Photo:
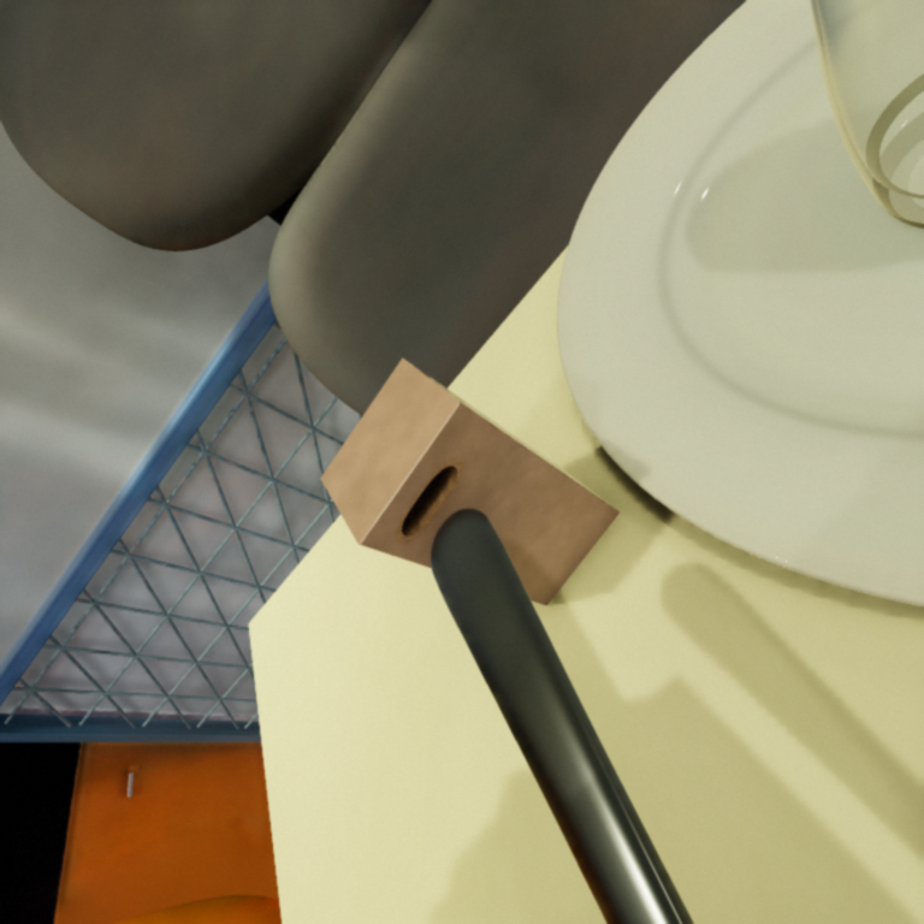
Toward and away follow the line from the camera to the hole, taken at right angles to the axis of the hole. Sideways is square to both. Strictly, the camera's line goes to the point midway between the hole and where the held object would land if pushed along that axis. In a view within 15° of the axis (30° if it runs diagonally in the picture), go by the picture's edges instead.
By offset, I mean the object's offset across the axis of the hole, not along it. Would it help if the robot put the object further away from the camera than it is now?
Yes
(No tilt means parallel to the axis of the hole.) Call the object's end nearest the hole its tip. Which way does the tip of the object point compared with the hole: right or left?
Right
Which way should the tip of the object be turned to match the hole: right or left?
Left
